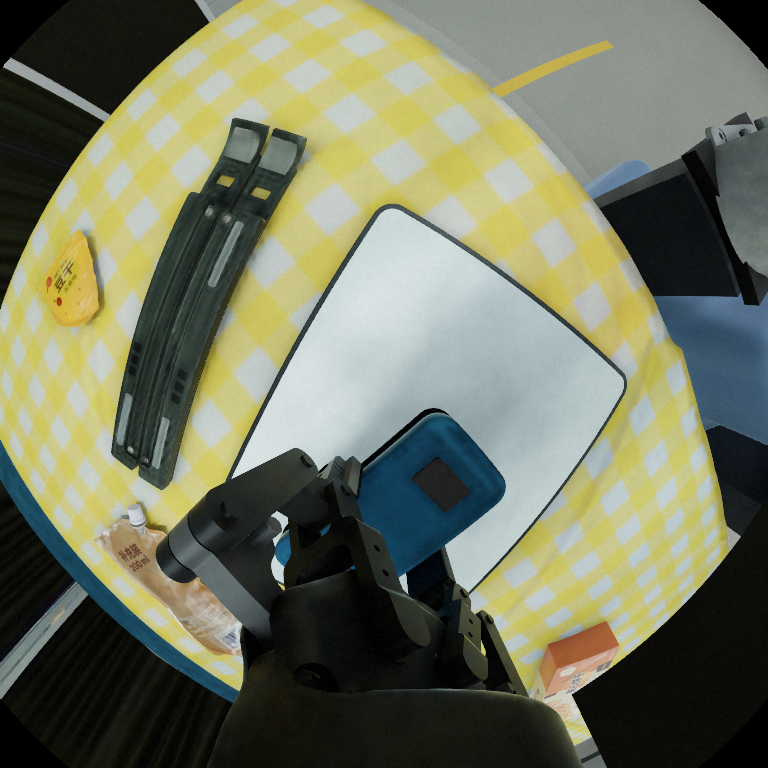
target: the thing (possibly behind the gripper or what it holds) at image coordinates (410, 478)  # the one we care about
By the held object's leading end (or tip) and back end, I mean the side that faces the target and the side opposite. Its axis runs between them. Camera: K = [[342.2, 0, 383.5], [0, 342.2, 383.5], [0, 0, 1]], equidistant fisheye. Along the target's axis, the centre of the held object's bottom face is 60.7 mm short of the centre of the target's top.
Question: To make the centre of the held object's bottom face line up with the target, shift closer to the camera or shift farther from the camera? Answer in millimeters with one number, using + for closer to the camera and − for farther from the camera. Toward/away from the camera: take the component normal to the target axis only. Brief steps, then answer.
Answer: Leading end at [385, 507], target at [410, 478]
Gap along the axis ≈ 60.7 mm
Pushed straight on, it lands at [384, 460]
Its miss has a component of 20.3 px closer to the camera
Scale that way ≈ 1.29 px/mm
Offset = 20.3 / 1.29 = 15.7 mm
Answer: -15.7
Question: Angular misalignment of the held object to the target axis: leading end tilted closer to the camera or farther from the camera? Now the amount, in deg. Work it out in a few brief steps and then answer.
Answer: If it were straight, the held object would be seen about 32° from end-on
It's seen about 28° from end-on
Its back end leans 32 - 28 = 4° closer to the camera, so its leading end points farther from the camera
Answer: farther, 4°
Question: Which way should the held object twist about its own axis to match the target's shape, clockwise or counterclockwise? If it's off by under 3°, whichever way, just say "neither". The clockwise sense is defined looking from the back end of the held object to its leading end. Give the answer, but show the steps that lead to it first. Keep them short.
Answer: Across its leading end, its midline runs from [312, 561] to [469, 437]
Matched to the target, that would run from [334, 575] to [445, 418]
So it's rolled about 17° clockwise
Answer: counterclockwise
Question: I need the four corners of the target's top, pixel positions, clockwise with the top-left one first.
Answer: [385, 195], [632, 380], [420, 639], [200, 539]
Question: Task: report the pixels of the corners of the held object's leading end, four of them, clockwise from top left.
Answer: [277, 530], [435, 398], [498, 472], [344, 587]
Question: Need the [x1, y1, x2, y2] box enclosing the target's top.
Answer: [200, 195, 632, 639]
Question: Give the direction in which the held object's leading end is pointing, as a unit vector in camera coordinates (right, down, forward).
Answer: [-0.02, -0.13, 0.99]
